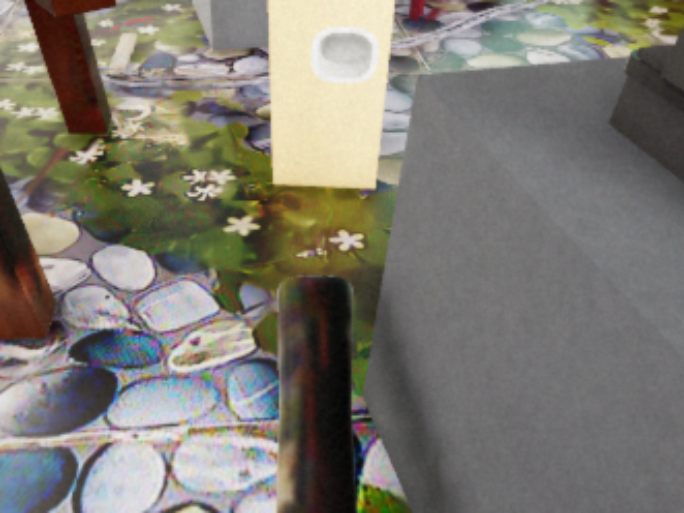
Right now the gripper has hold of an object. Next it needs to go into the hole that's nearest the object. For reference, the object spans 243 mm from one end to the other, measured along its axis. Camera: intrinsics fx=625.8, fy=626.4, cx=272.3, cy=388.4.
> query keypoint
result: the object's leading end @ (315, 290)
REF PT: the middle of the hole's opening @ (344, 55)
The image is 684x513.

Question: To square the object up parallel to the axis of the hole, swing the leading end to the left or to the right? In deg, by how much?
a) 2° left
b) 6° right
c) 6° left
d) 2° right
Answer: b
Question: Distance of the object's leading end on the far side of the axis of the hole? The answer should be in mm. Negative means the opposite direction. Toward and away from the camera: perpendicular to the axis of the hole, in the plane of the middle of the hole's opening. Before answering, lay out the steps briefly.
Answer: Leading end at (315, 290), hole at (344, 55)
Gap along the axis ≈ 199.4 mm
Pushed straight in, it lands at (343, 81)
Its miss has a component of 25.4 px further from the camera
Scale that way ≈ 1.78 px/mm
Offset = 25.4 / 1.78 = 14.3 mm
=> 14.3
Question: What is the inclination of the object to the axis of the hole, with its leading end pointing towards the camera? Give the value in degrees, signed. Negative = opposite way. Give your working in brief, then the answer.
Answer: If it were straight, the object would be seen about 39° from end-on
It's seen about 52° from end-on
Its back end leans 52 - 39 = 13° further from the camera, so its leading end points nearer to the camera
=> 13
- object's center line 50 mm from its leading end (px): (315, 403)
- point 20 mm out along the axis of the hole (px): (342, 69)
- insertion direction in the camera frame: [0.13, -0.73, 0.67]
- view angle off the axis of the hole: 20°
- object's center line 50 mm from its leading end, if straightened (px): (302, 383)
